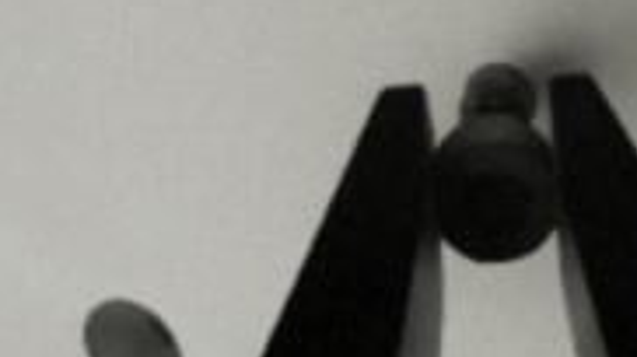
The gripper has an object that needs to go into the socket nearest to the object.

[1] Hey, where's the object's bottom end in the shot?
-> (492, 110)

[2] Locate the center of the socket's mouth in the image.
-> (500, 100)

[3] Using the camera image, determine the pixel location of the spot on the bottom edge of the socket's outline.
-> (500, 137)

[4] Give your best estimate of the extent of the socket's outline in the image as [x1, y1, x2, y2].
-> [465, 63, 537, 137]

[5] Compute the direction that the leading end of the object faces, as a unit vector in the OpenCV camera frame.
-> [-0.03, -0.34, 0.94]

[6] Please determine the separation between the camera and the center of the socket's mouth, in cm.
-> 14.1 cm

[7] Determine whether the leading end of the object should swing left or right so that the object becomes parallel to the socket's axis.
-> right

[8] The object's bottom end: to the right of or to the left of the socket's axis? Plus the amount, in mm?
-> 0 mm

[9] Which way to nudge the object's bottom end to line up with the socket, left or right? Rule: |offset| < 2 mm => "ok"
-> ok
